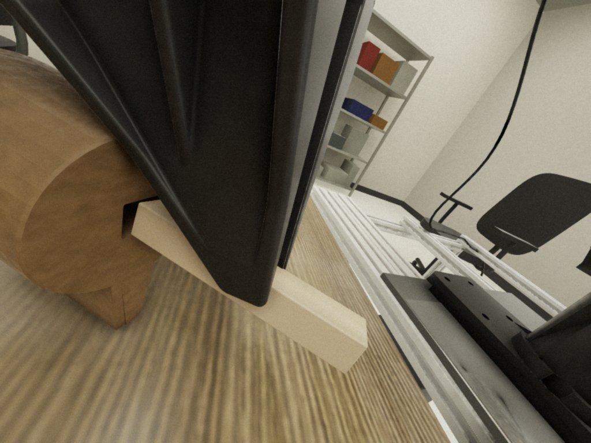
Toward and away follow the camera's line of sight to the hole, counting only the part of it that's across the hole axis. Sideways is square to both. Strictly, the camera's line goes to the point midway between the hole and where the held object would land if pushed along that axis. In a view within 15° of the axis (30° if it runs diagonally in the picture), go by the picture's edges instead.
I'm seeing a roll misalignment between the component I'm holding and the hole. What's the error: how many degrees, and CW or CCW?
8° CW

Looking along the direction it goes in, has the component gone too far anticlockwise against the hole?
No

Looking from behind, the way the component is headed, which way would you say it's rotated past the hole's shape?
Clockwise.

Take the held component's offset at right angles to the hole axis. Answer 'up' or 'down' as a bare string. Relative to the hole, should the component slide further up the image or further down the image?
down

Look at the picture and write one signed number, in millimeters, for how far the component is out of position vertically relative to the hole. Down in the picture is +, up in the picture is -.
-1.5 mm
